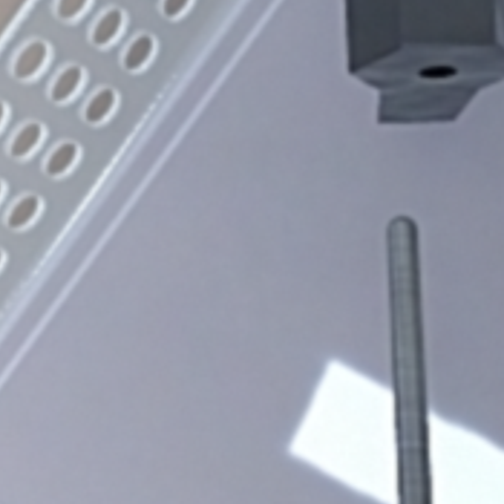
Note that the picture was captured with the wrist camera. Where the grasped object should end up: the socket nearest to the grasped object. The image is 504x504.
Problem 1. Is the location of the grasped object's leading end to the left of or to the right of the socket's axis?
Left
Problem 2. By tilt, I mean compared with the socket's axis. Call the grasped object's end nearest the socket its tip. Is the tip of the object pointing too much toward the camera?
No
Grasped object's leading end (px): [401, 217]
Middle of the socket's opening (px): [437, 72]
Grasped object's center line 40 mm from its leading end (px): [413, 462]
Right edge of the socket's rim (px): [457, 71]
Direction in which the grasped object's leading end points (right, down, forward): [-0.03, -0.92, 0.38]
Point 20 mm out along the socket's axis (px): [444, 196]
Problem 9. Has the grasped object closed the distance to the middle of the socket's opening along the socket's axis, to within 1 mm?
No
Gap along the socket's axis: 23 mm
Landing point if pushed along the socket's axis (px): [395, 78]
